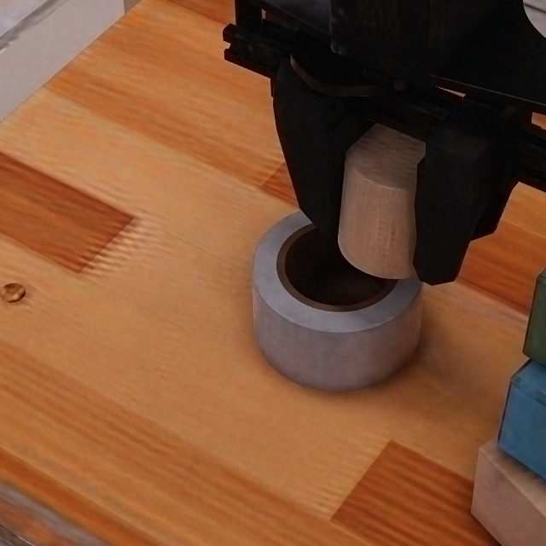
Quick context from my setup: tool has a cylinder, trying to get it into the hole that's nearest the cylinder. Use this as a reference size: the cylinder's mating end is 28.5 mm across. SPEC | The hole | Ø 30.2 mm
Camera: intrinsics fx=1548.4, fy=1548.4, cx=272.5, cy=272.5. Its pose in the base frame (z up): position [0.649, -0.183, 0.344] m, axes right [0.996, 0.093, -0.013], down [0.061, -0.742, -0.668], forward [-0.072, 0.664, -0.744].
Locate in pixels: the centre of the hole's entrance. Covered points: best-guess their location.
(338, 264)
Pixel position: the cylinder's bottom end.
(390, 244)
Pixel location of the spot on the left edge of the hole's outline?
(284, 261)
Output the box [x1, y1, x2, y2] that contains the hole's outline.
[284, 225, 392, 305]
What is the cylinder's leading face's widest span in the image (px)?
107 px
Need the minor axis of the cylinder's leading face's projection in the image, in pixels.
71 px
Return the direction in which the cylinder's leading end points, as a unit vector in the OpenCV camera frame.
[-0.04, 0.73, 0.69]
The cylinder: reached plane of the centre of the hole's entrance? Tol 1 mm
No
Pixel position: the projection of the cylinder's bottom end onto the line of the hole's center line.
(339, 221)
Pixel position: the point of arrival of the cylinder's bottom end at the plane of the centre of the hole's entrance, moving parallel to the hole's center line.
(388, 287)
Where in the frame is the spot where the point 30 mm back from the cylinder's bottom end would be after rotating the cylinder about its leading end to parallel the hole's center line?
(396, 162)
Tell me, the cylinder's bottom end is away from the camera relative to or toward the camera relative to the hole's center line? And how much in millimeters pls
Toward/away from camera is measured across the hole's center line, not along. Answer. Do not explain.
Toward, 8 mm
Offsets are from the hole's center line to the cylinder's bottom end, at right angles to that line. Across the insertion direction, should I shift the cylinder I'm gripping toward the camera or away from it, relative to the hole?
I should shift it away from the camera.
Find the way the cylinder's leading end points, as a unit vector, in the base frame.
[-0.04, -0.08, -1.00]
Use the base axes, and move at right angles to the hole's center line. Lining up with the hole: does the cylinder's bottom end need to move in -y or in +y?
+y
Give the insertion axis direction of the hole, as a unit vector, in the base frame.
[0.00, 0.00, -1.00]
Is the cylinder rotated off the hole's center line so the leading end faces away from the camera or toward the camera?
Toward
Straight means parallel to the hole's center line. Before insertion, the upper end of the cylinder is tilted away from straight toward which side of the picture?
Right
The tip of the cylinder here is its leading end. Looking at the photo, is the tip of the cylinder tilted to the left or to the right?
To the left.
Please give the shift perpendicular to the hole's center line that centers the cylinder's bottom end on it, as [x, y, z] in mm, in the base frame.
[-14.0, 7.3, 0.0]
